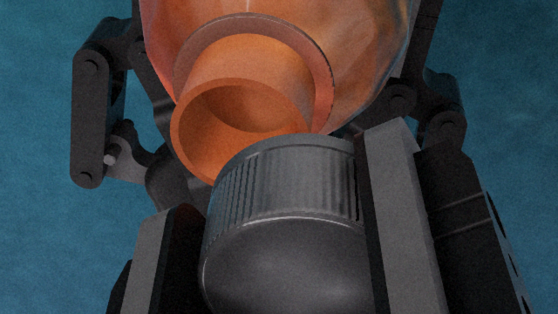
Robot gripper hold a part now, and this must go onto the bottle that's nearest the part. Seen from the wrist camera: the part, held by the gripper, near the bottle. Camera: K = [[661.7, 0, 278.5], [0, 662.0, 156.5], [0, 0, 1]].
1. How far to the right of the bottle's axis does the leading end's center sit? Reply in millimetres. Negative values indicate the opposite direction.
12.9
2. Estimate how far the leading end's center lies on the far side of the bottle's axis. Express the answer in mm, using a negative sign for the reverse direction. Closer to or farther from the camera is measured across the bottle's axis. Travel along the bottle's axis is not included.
0.1
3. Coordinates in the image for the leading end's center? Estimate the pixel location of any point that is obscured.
(304,207)
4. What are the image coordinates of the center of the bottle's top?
(239,139)
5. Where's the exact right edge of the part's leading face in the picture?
(395,220)
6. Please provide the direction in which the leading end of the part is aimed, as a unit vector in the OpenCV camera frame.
[0.05, -0.62, 0.78]
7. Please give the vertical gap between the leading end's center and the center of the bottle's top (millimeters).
14.6 mm
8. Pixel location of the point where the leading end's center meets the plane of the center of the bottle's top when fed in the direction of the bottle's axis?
(310,153)
